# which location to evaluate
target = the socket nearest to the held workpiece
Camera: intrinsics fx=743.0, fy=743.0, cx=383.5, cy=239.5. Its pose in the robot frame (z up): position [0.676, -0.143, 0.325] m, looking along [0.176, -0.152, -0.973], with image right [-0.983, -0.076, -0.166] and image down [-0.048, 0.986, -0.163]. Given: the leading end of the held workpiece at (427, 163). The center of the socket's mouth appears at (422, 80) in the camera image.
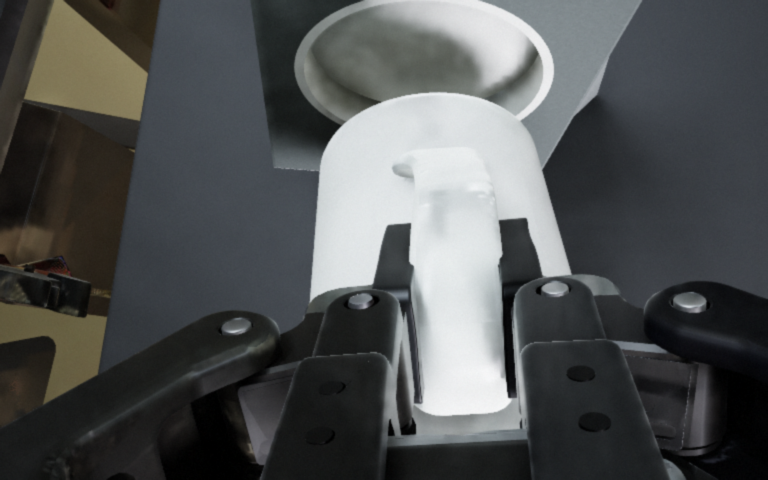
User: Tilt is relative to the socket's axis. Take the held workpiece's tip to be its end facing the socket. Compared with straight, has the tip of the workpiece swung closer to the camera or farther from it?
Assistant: farther
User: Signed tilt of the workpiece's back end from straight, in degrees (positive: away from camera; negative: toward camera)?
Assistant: -10.6°
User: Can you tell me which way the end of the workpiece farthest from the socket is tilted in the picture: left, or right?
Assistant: Right
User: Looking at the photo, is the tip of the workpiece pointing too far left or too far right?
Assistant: It's pointing too far left.
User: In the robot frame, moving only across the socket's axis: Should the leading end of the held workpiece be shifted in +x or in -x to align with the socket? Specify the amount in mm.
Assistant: 0 mm
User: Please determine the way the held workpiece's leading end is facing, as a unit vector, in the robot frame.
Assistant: [0.18, -0.91, -0.38]
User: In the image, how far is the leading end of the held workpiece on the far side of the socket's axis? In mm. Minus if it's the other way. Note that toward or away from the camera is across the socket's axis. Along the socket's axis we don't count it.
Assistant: 21
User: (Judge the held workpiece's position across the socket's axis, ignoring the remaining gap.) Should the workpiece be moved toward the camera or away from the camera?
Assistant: toward the camera
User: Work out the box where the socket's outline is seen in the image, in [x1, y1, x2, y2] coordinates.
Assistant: [304, 1, 543, 138]
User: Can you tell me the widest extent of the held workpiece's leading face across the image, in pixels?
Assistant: 211
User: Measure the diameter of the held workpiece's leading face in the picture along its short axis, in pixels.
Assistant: 131
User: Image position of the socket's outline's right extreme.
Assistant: (542, 83)
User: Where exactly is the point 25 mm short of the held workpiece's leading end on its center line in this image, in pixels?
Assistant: (433, 227)
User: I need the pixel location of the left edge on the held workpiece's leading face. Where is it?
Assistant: (322, 169)
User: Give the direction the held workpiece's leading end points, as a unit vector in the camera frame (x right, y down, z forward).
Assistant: [-0.04, -0.84, 0.54]
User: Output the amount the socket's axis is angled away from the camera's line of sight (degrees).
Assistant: 55.8
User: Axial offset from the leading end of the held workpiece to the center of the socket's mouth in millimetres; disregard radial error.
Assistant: 18 mm
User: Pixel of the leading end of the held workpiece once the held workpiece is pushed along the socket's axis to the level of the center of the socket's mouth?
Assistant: (428, 117)
